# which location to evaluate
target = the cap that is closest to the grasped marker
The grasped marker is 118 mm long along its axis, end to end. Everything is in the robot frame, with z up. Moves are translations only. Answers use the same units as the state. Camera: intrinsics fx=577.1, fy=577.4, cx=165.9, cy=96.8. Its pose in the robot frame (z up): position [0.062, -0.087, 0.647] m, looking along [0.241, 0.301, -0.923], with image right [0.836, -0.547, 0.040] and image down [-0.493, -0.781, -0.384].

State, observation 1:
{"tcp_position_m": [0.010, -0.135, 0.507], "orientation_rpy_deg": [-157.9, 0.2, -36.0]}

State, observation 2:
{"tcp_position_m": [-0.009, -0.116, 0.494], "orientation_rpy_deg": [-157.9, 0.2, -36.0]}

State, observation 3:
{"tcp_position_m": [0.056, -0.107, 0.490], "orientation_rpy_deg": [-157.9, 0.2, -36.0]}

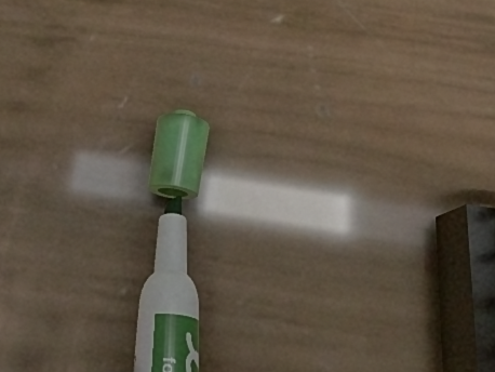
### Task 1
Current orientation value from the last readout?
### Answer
[-157.9, 0.2, -36.0]
